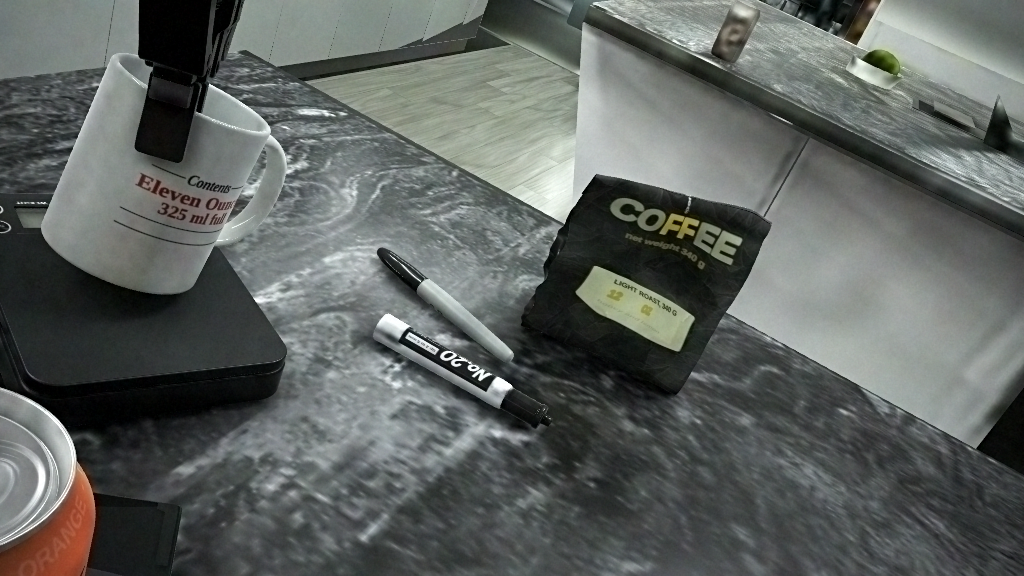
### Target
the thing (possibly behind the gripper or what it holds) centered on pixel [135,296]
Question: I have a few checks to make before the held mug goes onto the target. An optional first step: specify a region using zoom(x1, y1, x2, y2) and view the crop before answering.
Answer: zoom(0, 30, 530, 560)
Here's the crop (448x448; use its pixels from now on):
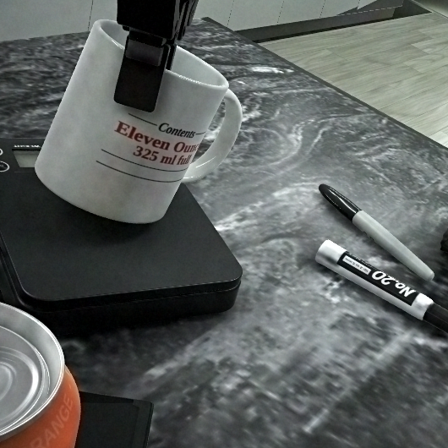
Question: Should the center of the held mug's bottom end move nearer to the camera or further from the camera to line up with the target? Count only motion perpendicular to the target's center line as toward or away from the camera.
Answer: nearer
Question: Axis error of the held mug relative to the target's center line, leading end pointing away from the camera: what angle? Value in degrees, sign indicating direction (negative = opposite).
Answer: -10
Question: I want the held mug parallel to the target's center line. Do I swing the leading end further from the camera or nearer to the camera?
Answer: further
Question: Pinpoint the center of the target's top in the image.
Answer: (114, 225)
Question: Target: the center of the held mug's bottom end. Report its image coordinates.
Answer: (101, 190)
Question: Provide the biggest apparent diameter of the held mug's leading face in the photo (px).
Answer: 138
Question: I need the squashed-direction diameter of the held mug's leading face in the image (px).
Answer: 48
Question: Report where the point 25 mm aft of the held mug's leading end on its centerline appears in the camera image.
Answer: (117, 155)
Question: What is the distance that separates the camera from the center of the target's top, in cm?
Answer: 51.1 cm
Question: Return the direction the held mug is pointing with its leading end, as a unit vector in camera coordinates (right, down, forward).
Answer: [-0.49, 0.84, 0.22]
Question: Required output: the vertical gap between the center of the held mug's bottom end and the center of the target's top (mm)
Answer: 15
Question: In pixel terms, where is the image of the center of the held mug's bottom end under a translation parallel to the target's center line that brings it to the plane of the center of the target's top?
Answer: (98, 209)
